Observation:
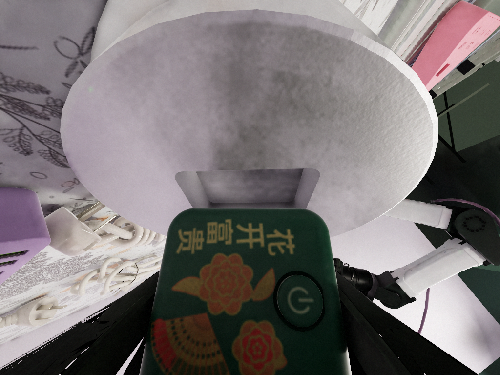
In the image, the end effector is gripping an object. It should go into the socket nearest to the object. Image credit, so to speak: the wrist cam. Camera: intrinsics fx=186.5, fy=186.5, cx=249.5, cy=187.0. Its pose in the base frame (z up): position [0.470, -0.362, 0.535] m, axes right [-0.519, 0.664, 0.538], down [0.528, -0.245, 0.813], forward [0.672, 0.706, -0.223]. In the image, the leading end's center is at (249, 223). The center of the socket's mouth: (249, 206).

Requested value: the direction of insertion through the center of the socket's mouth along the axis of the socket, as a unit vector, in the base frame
[-0.06, 0.61, -0.79]
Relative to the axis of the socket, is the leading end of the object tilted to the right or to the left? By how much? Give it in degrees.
right, 1 degree
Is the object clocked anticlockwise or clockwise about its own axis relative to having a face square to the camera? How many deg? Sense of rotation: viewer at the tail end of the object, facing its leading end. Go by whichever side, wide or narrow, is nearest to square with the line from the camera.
anticlockwise, 2 degrees
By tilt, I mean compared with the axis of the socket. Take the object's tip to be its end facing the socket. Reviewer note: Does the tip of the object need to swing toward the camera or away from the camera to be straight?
The tip needs to swing 10° away from the camera.
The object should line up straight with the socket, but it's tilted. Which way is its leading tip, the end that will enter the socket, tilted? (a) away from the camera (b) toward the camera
b
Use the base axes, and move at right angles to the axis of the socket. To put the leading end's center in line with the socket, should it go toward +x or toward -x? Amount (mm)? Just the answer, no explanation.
-x, 0.9 mm
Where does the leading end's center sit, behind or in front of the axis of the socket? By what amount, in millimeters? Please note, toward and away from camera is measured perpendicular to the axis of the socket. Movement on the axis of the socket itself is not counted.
behind, 1.2 mm
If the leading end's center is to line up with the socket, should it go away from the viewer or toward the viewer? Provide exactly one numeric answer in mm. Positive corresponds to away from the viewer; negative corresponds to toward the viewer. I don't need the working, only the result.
-1.2
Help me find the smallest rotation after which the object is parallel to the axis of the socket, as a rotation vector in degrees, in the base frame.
[5, -7, -6]
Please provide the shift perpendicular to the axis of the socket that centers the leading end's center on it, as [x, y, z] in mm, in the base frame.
[-0.9, -0.8, -0.5]
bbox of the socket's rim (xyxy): [170, 168, 323, 229]
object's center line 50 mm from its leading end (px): (247, 352)
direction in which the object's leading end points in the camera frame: [0.02, -0.91, 0.42]
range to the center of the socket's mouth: 9.7 cm
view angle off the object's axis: 76 degrees
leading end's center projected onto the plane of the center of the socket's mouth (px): (250, 207)
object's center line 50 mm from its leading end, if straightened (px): (249, 359)
